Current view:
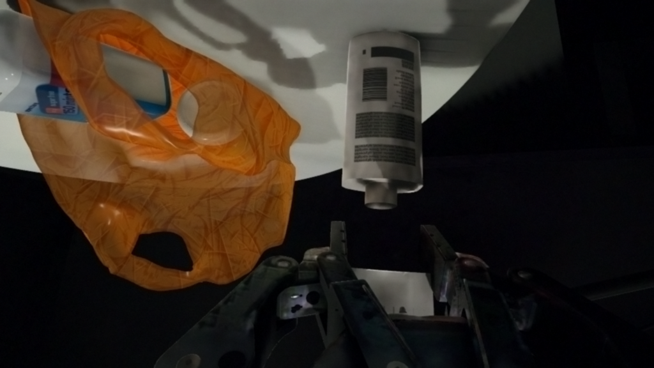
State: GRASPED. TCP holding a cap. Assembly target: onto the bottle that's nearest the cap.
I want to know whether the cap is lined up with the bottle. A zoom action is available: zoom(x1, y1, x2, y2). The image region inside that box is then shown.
zoom(310, 140, 500, 330)
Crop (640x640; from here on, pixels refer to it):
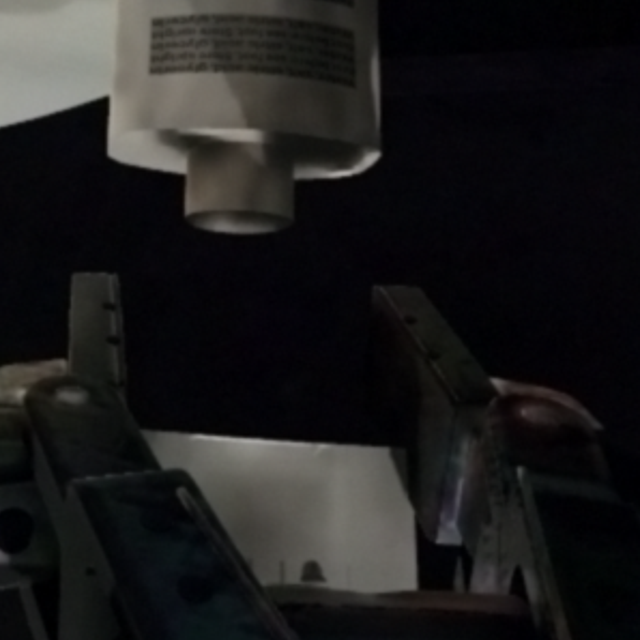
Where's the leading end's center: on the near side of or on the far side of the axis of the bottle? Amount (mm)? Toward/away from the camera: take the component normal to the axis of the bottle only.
near side, 9 mm
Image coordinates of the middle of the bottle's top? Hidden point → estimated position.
(238, 222)
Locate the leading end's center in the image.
(249, 437)
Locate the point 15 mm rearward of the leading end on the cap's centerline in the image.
(247, 543)
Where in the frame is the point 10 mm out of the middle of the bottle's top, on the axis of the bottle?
(237, 281)
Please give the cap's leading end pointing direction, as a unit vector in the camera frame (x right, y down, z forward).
[0.07, -0.96, 0.27]
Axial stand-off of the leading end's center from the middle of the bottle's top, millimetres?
35 mm
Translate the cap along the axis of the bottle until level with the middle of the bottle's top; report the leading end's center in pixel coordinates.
(252, 210)
